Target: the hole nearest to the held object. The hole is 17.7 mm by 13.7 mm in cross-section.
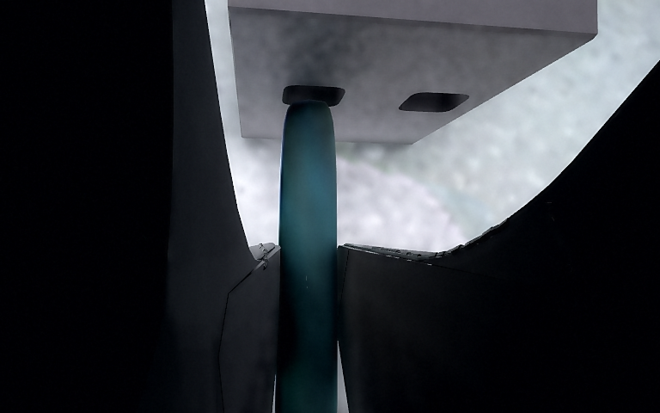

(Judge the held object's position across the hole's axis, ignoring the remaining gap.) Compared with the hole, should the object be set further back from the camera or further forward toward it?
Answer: Further forward

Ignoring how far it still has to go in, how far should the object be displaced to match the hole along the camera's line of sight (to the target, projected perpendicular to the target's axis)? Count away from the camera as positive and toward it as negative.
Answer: -5.9 mm

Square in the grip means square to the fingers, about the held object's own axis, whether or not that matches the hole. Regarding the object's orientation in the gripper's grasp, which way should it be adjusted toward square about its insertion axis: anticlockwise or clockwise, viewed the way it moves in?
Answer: Clockwise

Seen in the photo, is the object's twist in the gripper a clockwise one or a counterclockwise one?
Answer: It's a counterclockwise twist.

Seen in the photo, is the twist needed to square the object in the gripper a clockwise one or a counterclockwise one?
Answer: It's a clockwise twist.

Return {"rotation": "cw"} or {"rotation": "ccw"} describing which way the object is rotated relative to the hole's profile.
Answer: {"rotation": "ccw"}

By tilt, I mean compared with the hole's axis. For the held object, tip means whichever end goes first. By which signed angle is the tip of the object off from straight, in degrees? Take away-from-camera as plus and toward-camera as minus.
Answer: +10°

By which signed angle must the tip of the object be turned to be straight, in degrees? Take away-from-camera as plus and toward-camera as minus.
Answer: -10°

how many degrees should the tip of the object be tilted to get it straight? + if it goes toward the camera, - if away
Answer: +10°

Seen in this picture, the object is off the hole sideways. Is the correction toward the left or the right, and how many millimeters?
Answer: Toward the right, 0.6 mm

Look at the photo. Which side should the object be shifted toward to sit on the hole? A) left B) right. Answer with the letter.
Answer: B

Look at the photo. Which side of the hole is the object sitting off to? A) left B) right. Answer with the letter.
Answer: A
